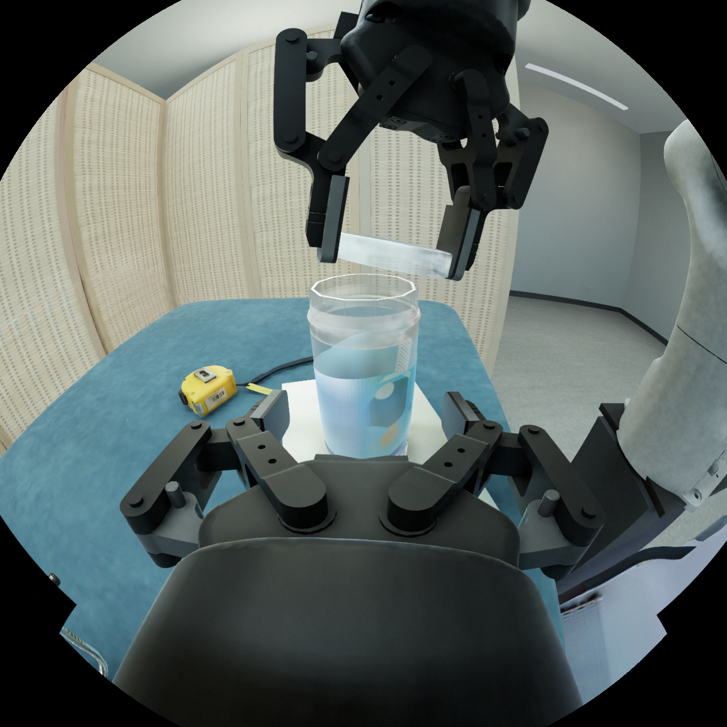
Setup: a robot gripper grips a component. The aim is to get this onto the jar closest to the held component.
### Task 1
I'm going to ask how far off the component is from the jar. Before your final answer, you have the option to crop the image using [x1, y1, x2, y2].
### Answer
[250, 60, 550, 360]
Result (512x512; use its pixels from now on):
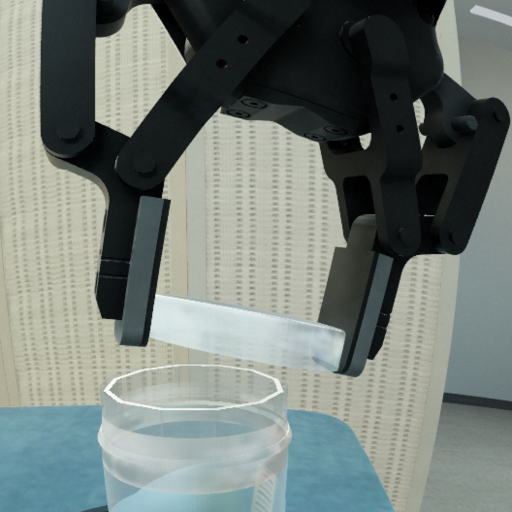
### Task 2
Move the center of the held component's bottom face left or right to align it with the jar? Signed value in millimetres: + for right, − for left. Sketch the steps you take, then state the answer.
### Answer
Lower end at (240, 346), jar at (192, 382)
Gap along the axis ≈ 9.7 mm
Pushed straight on, it lands at (240, 379)
Its miss has a component of 47.0 px right
Scale that way ≈ 3.57 px/mm
Offset = 47.0 / 3.57 = 13.2 mm
Answer: -13.2
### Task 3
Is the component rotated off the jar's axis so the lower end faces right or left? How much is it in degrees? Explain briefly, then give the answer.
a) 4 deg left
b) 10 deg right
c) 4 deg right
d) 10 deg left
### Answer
Lower end at (240, 346)
10 mm back along its center line: (247, 311)
If it were straight, that would be at (241, 311)
The difference has a component of 6.2 px right
At about 3.64 px/mm, that's 6.2 / 3.64 = 1.7 mm
Its back end leans asin(1.7 / 10) = 10° that way, so its lower end points left
Answer: d
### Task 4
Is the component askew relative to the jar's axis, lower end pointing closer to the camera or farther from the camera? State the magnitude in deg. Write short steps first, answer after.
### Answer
If it were straight, the component would be seen about 80° from end-on
It's seen about 84° from end-on
Its back end leans 84 - 80 = 4° farther from the camera, so its lower end points closer to the camera
Answer: closer, 4 deg
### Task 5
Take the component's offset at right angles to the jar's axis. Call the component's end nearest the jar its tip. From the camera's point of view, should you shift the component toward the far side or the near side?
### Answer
The near side
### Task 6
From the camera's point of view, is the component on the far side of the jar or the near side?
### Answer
The far side
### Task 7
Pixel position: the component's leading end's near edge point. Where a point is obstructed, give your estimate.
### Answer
(247, 360)
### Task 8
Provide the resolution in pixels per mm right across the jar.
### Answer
3.6
